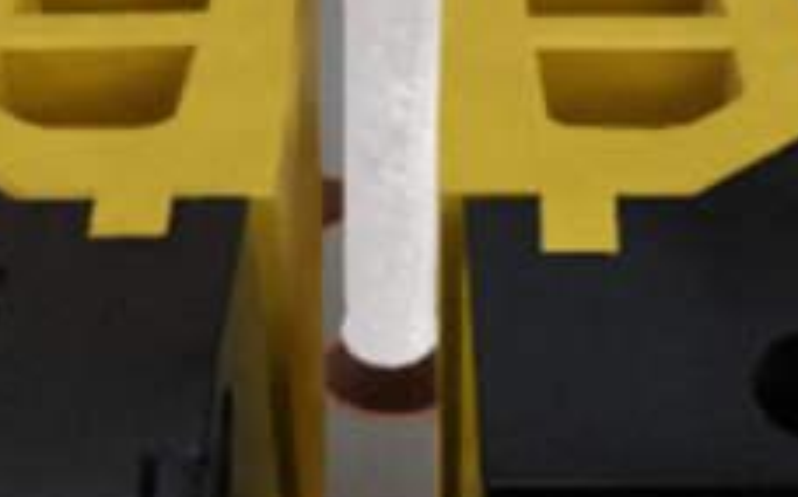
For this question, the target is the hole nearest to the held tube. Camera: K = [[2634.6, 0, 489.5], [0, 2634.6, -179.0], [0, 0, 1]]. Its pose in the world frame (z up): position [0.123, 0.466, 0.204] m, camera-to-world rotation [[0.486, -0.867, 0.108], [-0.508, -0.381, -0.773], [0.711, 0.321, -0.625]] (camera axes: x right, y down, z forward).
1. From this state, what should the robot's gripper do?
Tilt the held tube's back end 4° to the right and 11° further from the camera, pivoting on its leading end. Move the held tube 0.002 m further from the camera. Then slide it straight in.
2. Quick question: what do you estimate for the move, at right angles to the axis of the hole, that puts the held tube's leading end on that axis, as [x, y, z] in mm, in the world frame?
[0.9, -1.3, -1.3]
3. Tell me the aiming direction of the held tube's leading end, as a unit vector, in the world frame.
[-0.69, -0.72, -0.09]
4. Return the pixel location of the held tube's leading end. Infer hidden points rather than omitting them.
(390,332)
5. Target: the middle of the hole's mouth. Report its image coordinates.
(387,373)
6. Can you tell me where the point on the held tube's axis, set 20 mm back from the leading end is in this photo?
(392,130)
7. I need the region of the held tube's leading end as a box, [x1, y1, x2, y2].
[342, 299, 437, 366]
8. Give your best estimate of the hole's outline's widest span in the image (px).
139
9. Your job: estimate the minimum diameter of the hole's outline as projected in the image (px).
78
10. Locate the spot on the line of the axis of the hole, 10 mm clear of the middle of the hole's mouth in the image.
(398,263)
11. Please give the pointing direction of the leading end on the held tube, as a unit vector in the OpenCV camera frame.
[-0.03, 0.84, 0.54]
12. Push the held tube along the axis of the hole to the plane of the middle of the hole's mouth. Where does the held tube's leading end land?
(384,388)
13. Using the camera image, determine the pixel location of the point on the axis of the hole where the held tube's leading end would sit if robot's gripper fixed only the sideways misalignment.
(393,317)
